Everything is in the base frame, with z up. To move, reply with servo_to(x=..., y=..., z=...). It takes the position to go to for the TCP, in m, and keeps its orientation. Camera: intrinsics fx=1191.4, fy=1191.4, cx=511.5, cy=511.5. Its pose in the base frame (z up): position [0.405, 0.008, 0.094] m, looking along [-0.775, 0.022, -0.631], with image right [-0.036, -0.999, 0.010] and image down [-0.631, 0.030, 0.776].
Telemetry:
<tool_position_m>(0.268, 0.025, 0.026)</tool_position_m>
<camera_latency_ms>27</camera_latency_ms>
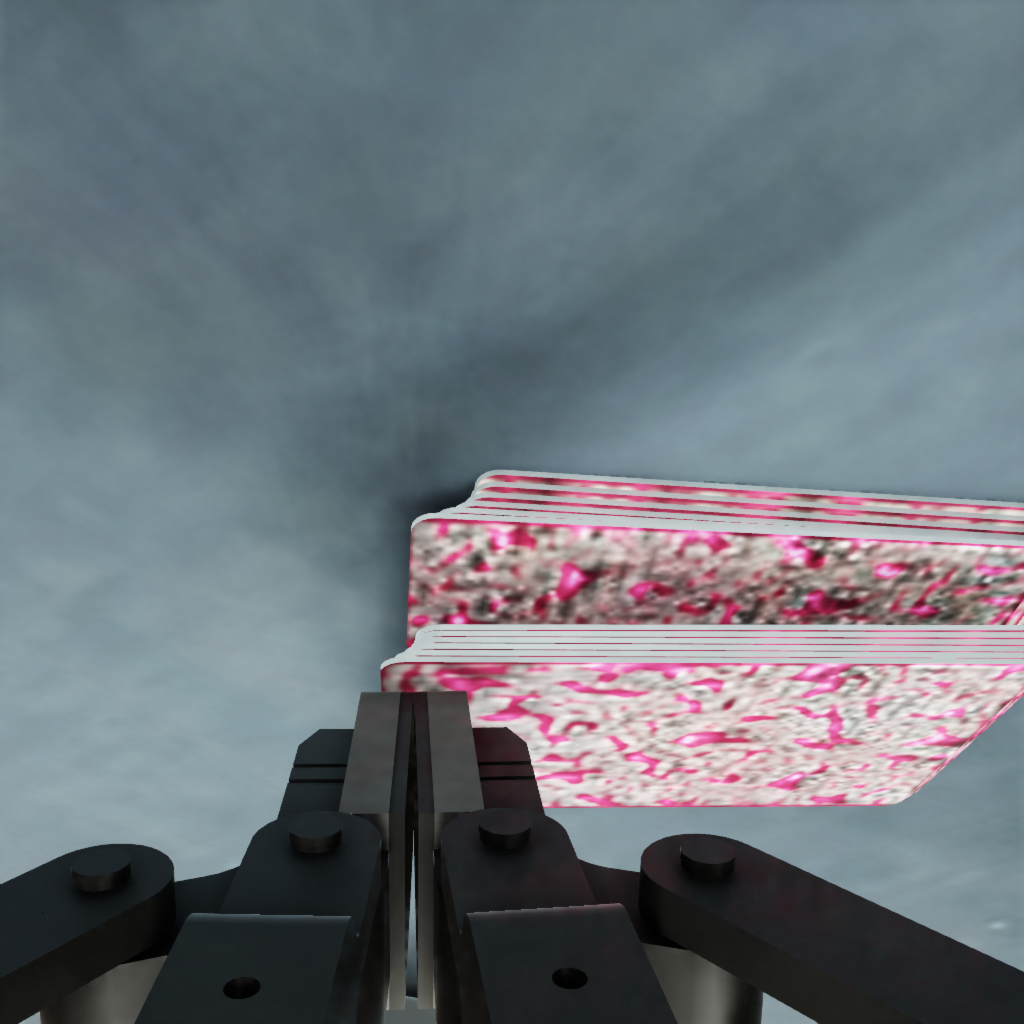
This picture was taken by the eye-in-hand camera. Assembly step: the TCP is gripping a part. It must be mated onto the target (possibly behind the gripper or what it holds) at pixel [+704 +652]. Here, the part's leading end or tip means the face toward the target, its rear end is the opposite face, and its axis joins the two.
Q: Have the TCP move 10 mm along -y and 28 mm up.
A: servo_to(x=0.268, y=0.015, z=0.054)
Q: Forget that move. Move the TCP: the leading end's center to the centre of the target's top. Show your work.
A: Now at (0.268, 0.025, 0.026)
Move by (0.005, 0.000, -0.008)
x: 0.268 + 0.005 = 0.273
y: 0.025 + 0.000 = 0.025
z: 0.026 - 0.008 = 0.018
=> servo_to(x=0.273, y=0.025, z=0.018)
